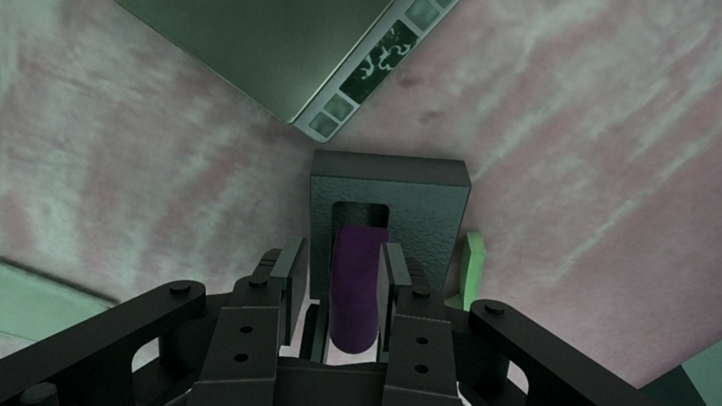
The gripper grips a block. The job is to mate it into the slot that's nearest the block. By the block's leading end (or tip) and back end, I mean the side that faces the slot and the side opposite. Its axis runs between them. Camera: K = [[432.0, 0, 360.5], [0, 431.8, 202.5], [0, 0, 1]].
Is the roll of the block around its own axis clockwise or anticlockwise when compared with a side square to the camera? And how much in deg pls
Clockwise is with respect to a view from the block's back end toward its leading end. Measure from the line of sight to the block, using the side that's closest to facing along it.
Anticlockwise, 3°
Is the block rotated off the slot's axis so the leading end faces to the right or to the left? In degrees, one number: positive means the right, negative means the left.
5
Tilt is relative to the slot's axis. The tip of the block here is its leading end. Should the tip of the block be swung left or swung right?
It should be swung left.
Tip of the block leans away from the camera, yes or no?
No
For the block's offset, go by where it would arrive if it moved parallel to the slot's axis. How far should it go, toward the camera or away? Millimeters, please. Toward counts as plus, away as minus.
+4.9 mm
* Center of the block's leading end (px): (361, 265)
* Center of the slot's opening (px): (356, 249)
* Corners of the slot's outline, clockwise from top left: (331, 200), (390, 204), (378, 290), (328, 287)
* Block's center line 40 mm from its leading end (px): (352, 328)
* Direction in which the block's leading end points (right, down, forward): [0.11, -0.66, 0.74]
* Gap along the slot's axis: 8.1 mm
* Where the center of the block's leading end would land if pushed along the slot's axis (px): (361, 255)
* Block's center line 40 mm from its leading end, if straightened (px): (360, 325)
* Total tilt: 7°
